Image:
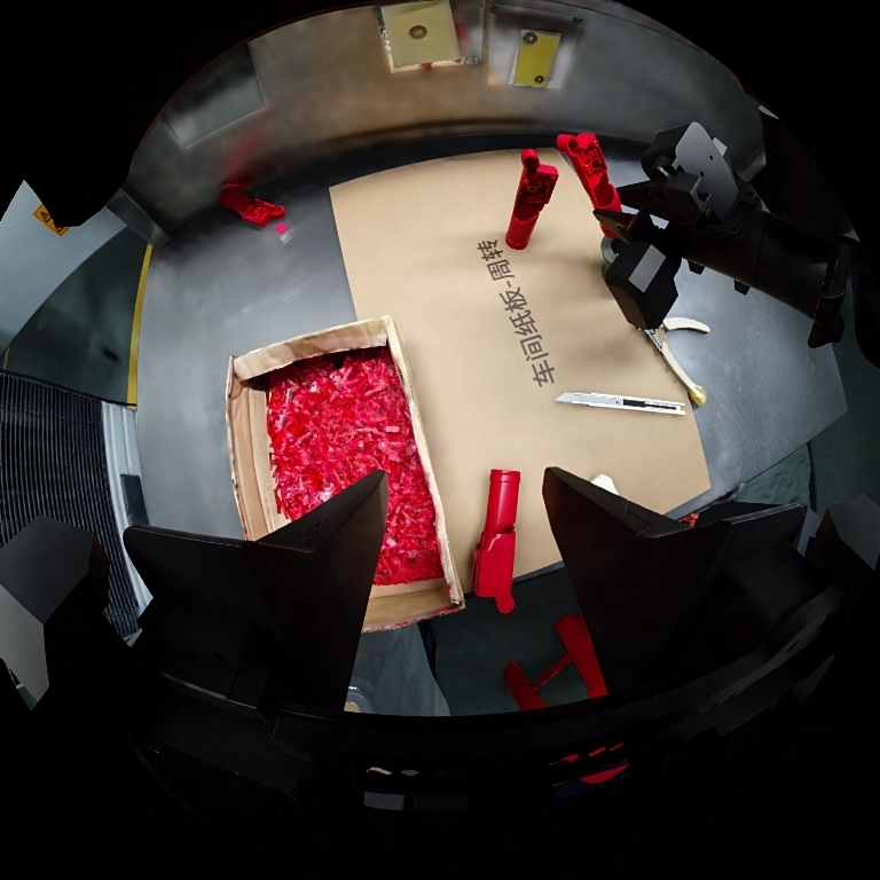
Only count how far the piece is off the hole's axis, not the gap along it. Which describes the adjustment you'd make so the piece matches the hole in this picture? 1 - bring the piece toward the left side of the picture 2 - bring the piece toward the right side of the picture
2
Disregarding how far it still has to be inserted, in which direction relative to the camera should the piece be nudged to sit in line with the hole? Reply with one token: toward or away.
toward
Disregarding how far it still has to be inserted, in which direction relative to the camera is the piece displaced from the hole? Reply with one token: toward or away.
away
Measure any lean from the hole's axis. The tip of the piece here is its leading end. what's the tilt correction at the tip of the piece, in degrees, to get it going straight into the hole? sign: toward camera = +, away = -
-2°
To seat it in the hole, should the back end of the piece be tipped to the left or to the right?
right
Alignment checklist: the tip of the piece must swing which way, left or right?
left
